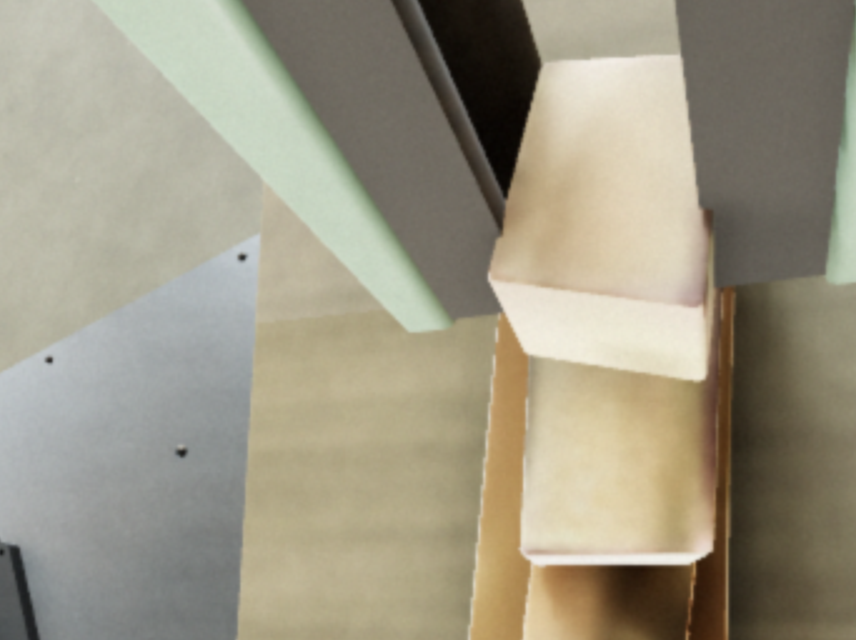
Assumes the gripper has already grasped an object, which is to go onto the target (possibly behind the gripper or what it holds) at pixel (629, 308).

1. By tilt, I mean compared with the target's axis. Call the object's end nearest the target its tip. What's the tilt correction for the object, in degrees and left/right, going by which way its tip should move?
10° left
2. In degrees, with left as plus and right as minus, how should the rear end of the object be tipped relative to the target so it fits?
-10°
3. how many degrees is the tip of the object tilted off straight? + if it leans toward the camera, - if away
+7°
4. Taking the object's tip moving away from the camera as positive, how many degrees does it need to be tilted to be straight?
7°
